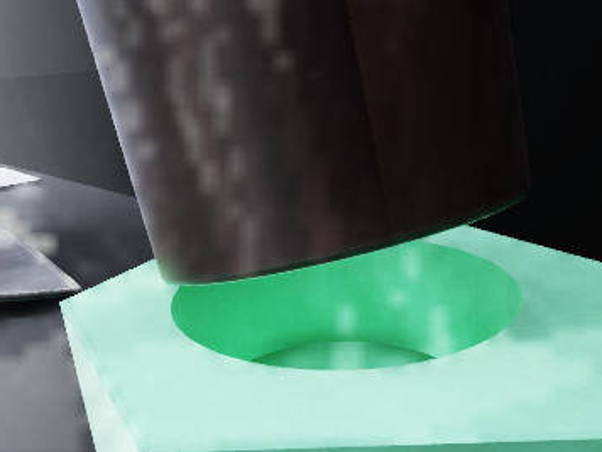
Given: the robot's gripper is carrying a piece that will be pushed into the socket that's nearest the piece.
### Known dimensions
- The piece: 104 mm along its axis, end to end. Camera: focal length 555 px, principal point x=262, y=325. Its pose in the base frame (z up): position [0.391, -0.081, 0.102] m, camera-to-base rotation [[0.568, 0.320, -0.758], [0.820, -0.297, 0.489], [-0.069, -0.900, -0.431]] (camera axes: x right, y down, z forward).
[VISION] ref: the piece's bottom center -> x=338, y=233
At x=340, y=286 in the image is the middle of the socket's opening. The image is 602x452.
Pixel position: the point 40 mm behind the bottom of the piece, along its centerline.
x=298, y=53
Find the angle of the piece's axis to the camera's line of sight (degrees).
84 degrees
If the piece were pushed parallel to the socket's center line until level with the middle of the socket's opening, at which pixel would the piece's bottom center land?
x=338, y=294
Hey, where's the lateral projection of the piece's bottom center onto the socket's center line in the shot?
x=339, y=227
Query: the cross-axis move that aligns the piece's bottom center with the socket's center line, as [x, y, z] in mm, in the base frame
[-3.7, 3.8, 0.0]
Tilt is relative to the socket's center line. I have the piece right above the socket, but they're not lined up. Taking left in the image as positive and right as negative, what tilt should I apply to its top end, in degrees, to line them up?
-12°
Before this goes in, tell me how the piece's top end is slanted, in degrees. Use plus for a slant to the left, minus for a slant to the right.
+12°
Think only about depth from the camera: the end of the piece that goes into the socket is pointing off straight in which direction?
Toward the camera
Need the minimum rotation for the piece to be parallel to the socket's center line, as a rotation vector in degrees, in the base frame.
[-2, 15, 0]
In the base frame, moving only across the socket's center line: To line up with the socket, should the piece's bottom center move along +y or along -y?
+y
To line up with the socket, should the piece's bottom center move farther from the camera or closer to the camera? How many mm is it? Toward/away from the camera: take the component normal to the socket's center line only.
Farther, 5 mm
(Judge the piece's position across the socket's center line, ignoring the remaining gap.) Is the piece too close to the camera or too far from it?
Too close
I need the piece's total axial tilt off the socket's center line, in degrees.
15 degrees
